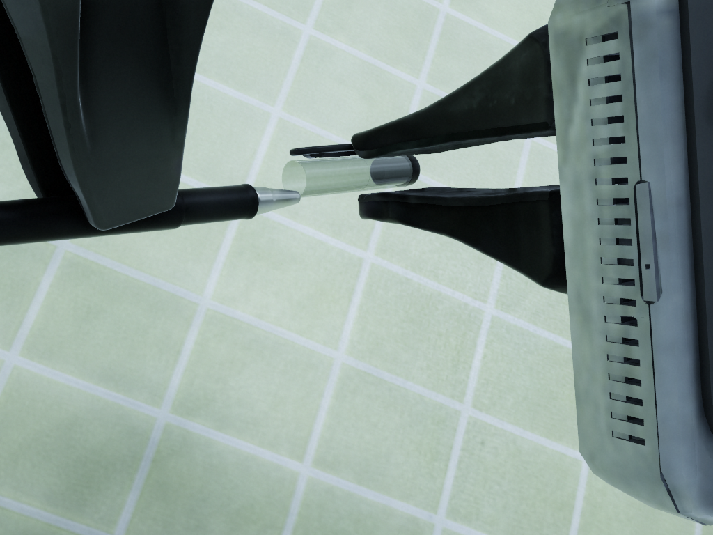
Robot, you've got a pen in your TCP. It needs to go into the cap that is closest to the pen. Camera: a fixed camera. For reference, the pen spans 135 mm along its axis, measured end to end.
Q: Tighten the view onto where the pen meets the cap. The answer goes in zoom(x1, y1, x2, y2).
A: zoom(180, 90, 390, 300)
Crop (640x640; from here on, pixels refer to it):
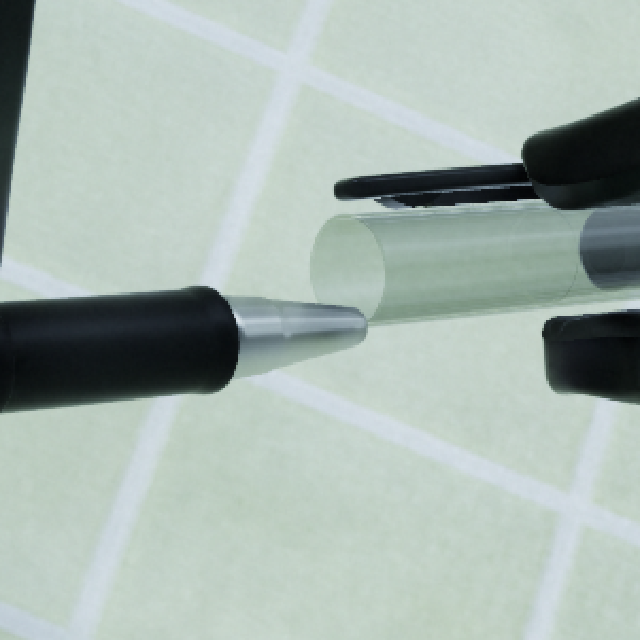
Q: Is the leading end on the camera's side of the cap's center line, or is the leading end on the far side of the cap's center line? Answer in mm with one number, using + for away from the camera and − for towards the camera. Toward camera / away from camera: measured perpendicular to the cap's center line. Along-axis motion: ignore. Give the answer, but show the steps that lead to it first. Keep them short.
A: Leading end at [356, 326], cap at [347, 271]
Gap along the axis ≈ 5.3 mm
Pushed straight in, it lands at [405, 321]
Its miss has a component of 52.7 px towards the camera
Scale that way ≈ 8.03 px/mm
Offset = 52.7 / 8.03 = 6.6 mm
So: -6.6
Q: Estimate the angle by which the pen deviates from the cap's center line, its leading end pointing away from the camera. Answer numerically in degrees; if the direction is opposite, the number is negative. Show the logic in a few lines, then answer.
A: Leading end at [356, 326]
30 mm back along its center line: [52, 352]
If it were straight, that would be at [54, 356]
The difference has a component of 1.4 px away from the camera
At about 7.95 px/mm, that's 1.4 / 7.95 = 0.2 mm
Its tail end leans asin(0.2 / 30) = 0° that way
So: 0
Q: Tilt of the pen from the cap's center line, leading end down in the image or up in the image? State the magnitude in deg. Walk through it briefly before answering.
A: Leading end at [356, 326]
30 mm back along its center line: [52, 352]
If it were straight, that would be at [54, 356]
The difference has a component of 3.8 px up in the image
At about 13.4 px/mm, that's 3.8 / 13.4 = 0.3 mm
Its tail end leans asin(0.3 / 30) = 1° that way, so its leading end points down in the image
So: down, 1°
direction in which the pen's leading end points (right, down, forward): [0.72, -0.11, 0.69]
